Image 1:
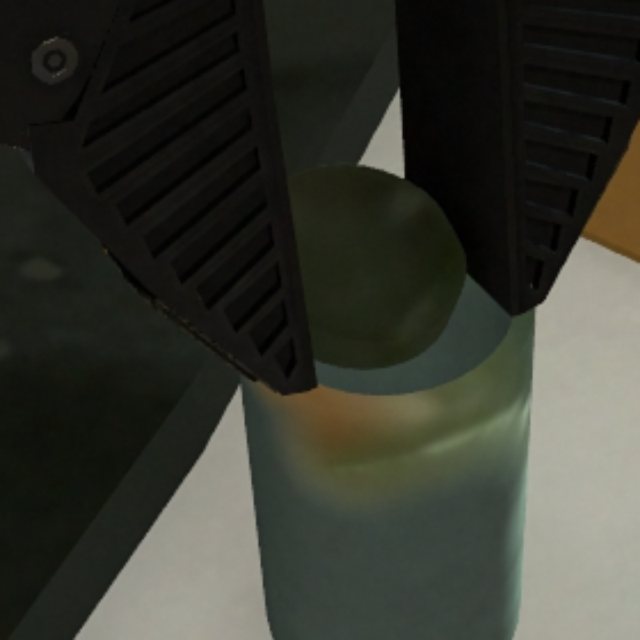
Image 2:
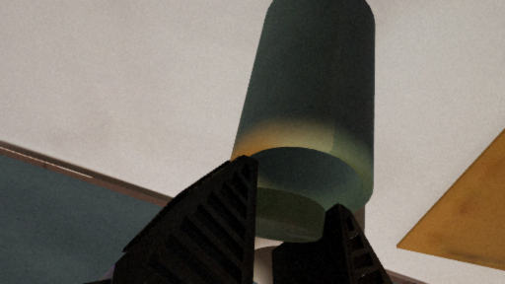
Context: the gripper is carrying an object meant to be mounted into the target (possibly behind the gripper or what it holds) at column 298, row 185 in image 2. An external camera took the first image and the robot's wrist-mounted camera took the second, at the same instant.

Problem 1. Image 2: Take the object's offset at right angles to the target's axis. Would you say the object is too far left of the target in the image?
Yes
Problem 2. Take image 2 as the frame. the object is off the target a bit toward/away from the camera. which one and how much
toward, 1.5 mm
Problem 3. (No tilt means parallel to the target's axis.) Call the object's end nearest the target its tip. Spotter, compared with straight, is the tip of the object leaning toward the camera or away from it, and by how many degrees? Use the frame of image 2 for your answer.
Toward the camera, 16°
